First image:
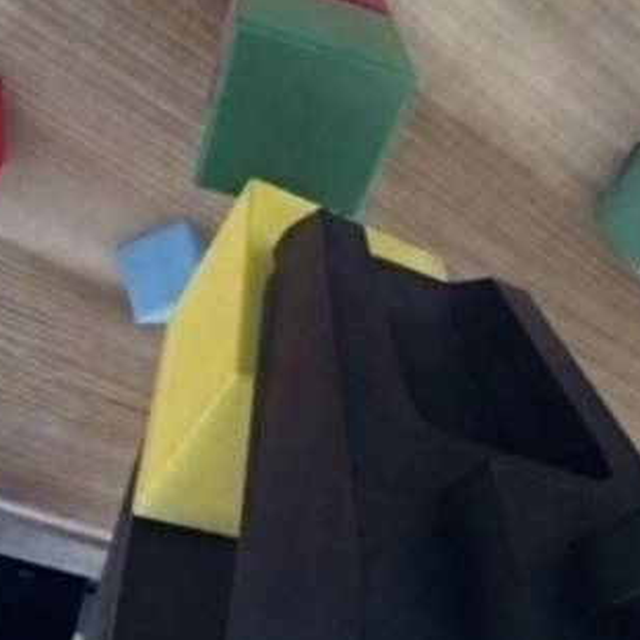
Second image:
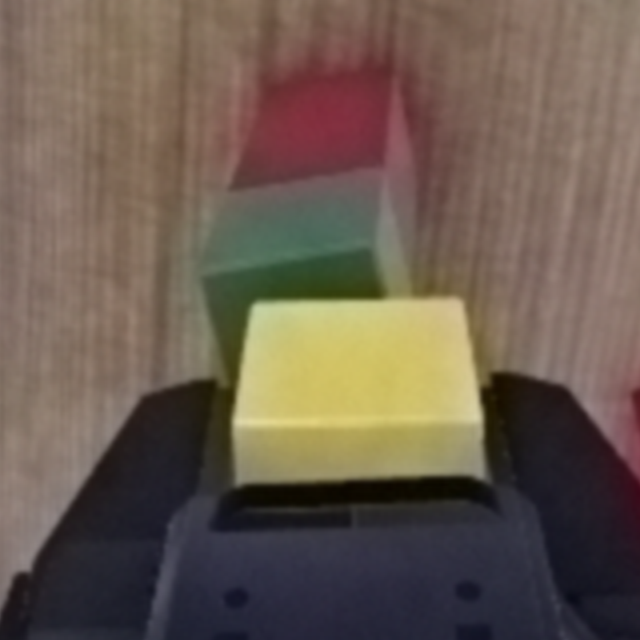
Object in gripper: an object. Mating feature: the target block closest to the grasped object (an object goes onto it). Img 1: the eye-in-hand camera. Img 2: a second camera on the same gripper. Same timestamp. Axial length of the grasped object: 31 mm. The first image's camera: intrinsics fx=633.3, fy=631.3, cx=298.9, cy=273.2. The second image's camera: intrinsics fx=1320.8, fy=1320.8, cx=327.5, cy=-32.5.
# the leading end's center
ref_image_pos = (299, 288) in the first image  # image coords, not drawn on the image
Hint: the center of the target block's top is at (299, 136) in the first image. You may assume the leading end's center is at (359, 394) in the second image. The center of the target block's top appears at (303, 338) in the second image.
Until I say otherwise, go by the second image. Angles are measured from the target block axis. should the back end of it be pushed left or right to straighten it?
left

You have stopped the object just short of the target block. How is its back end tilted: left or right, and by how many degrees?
Right, 3°
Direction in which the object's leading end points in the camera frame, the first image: [-0.01, -0.68, 0.73]
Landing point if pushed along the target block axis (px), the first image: (297, 198)
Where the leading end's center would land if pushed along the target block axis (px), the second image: (368, 308)
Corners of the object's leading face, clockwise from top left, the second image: (251, 300), (462, 295), (464, 485), (260, 489)

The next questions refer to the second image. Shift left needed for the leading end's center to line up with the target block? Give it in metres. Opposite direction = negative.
0.0094

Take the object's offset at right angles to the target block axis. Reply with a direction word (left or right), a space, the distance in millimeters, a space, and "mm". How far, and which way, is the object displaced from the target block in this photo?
right 9.4 mm

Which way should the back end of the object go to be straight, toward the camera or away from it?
Away from the camera, by 2°.
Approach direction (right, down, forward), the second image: [0.08, -0.24, 0.97]
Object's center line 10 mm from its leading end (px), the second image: (360, 434)

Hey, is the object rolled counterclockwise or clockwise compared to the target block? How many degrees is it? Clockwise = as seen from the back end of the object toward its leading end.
11° clockwise

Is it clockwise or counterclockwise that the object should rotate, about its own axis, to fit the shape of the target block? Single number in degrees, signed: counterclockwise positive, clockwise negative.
11

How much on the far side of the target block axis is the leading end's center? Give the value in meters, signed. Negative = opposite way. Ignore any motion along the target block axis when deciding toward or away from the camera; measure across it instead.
-0.0069

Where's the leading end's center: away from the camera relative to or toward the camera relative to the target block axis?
Toward
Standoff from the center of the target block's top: 0.0239 m
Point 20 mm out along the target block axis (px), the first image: (301, 204)

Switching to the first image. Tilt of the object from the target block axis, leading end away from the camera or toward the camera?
Toward

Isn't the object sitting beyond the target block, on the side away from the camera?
Yes

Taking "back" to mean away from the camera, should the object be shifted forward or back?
forward
